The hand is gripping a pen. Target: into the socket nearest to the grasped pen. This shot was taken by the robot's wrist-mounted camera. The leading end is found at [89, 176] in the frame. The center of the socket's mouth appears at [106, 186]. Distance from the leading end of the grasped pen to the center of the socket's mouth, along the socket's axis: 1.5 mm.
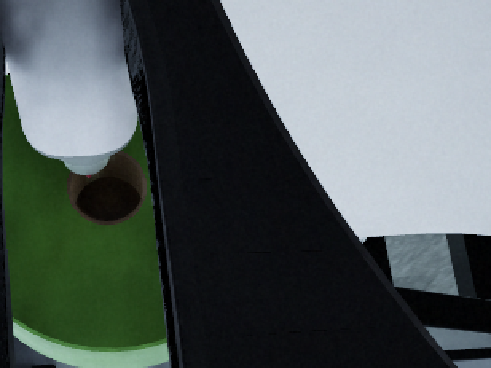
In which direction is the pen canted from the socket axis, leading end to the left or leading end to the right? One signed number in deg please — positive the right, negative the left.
0.4

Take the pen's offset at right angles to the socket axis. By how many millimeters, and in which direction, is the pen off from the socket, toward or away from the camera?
1.4 mm away from the camera

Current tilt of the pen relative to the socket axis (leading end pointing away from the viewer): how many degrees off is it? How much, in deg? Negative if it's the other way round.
-7.1

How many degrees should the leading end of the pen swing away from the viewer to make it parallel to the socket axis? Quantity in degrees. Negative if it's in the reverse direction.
7.1

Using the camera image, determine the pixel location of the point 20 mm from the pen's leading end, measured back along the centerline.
[80, 115]

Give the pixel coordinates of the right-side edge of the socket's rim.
[142, 182]

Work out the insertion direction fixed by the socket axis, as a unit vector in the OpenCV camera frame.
[0.11, 0.42, 0.90]

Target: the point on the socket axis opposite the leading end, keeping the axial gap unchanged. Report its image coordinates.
[106, 183]

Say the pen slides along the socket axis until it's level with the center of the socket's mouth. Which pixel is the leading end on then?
[89, 179]
